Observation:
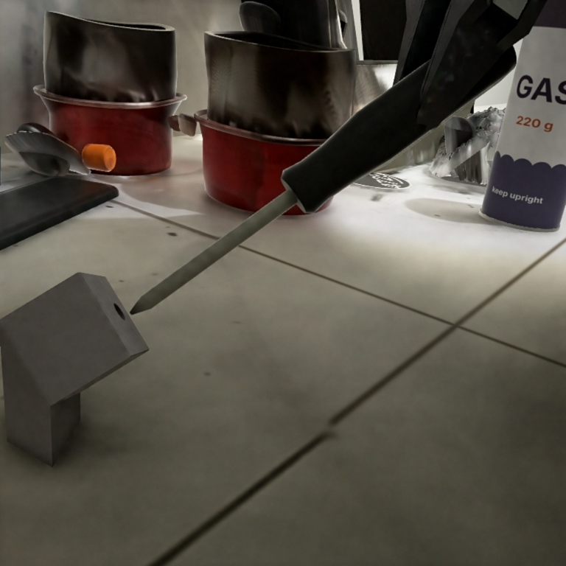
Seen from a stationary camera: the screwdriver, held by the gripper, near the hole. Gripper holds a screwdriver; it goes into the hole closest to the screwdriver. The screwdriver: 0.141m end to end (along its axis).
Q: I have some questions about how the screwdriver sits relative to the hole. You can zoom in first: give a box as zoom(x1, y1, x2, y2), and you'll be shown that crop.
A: zoom(100, 220, 240, 360)
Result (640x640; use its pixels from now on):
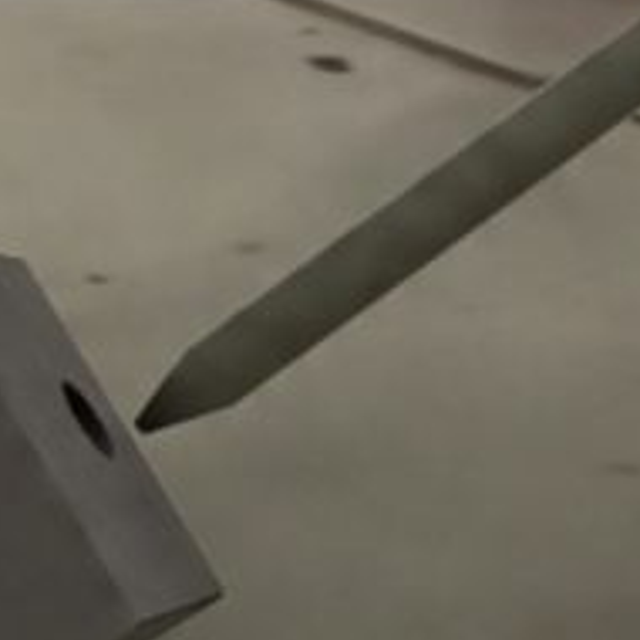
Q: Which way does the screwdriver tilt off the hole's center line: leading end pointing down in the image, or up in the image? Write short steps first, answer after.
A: Leading end at (139, 428)
30 mm back along its center line: (503, 163)
If it were straight, that would be at (523, 192)
The difference has a component of 35.4 px up in the image
At about 15.04 px/mm, that's 35.4 / 15.04 = 2.4 mm
Its tail end leans asin(2.4 / 30) = 5° that way, so its leading end points down in the image
So: Down
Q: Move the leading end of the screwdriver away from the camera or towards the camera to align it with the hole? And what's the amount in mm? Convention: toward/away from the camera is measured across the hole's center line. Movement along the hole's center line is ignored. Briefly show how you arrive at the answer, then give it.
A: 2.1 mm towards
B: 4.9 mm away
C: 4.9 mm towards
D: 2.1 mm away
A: Leading end at (139, 428), hole at (88, 420)
Gap along the axis ≈ 3.0 mm
Pushed straight in, it lands at (100, 452)
Its miss has a component of 7.0 px towards the camera
Scale that way ≈ 3.3 px/mm
Offset = 7.0 / 3.3 = 2.1 mm
So: D
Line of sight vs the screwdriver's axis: 78°
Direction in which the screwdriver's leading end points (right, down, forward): [-0.81, 0.59, -0.01]
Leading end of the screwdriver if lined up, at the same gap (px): (126, 396)
